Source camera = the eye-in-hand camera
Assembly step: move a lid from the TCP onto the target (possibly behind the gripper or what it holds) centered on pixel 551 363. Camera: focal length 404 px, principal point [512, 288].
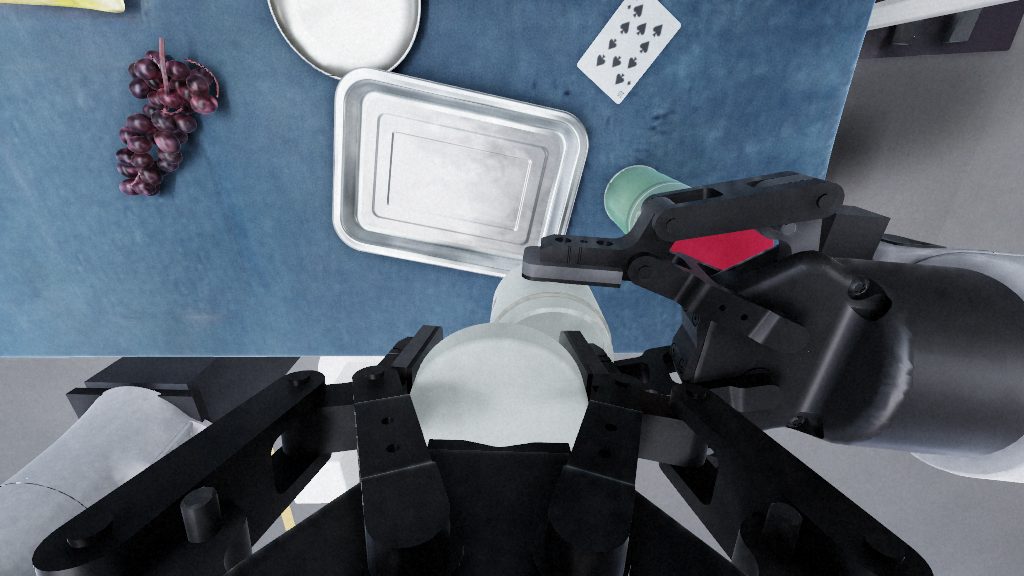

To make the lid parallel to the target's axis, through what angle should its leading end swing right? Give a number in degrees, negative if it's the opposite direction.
1
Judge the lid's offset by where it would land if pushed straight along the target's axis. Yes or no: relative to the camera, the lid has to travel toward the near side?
No
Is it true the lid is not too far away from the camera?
Yes
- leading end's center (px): [499, 396]
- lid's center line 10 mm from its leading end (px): [498, 418]
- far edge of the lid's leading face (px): [504, 460]
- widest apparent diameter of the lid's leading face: 169 px
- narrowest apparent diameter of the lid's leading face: 138 px
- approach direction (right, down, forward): [0.00, -0.41, 0.91]
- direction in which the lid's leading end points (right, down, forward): [-0.01, -0.39, 0.92]
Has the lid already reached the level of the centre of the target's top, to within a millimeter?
no
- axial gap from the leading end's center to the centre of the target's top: 19.7 mm
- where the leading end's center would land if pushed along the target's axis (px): [500, 360]
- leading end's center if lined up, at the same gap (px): [556, 399]
